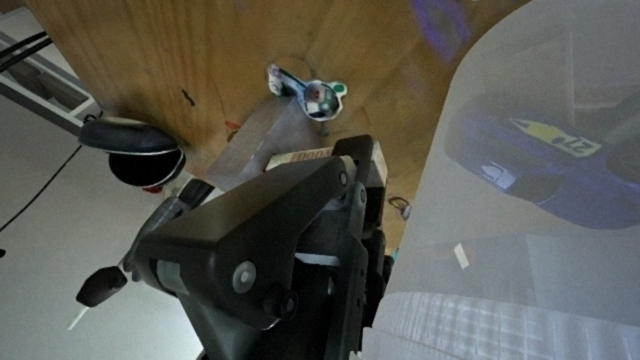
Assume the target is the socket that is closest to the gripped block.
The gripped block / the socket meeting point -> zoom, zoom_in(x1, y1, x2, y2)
zoom_in(220, 100, 400, 280)
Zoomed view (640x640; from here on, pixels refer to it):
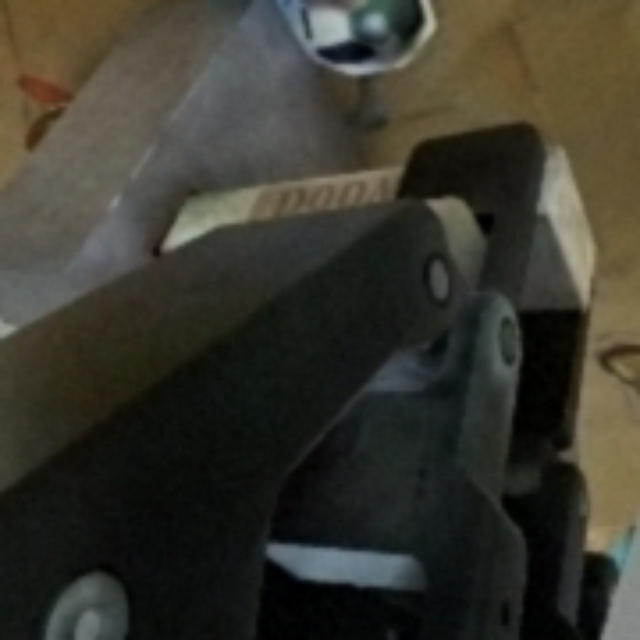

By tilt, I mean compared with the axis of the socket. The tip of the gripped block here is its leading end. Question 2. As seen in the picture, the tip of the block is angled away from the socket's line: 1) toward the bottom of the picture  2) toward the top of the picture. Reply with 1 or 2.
1

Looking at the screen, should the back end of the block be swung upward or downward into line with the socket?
downward

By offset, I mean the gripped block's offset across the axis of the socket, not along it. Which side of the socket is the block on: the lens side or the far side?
the lens side

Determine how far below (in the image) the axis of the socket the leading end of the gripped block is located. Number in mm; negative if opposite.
-0.1

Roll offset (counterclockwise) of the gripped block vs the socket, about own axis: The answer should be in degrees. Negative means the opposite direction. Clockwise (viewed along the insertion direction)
-1

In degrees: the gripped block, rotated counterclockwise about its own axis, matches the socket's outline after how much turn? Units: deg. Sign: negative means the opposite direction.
+1

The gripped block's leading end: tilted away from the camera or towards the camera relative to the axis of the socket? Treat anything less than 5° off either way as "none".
none

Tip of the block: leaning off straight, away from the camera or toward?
Toward
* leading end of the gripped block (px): (207, 262)
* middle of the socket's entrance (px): (209, 262)
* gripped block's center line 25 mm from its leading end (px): (308, 253)
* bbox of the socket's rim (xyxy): [150, 187, 260, 334]
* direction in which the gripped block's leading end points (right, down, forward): [-0.87, 0.05, 0.50]
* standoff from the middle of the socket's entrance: 1.6 mm
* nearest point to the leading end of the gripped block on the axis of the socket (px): (215, 263)
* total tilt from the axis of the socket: 7°
